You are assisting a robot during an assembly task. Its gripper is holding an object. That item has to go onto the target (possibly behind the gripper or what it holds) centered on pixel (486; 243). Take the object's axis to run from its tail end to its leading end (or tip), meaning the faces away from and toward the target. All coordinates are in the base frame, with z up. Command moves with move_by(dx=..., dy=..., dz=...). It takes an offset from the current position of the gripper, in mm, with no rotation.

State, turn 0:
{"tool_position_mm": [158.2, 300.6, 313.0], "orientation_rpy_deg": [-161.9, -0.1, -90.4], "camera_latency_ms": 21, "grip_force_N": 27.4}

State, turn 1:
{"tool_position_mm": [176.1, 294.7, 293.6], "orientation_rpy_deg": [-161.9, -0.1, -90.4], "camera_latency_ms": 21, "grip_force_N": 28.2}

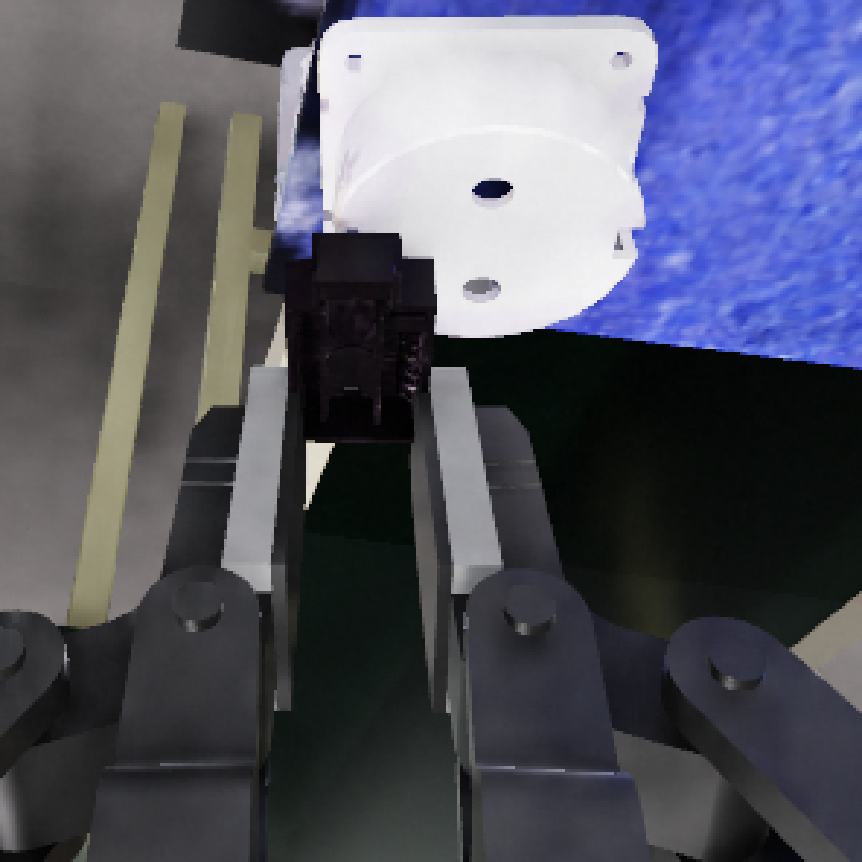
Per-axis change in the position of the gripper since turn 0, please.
[17.9, -5.9, -19.4]
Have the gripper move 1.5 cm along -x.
move_by(dx=-15.0, dy=0.0, dz=0.0)
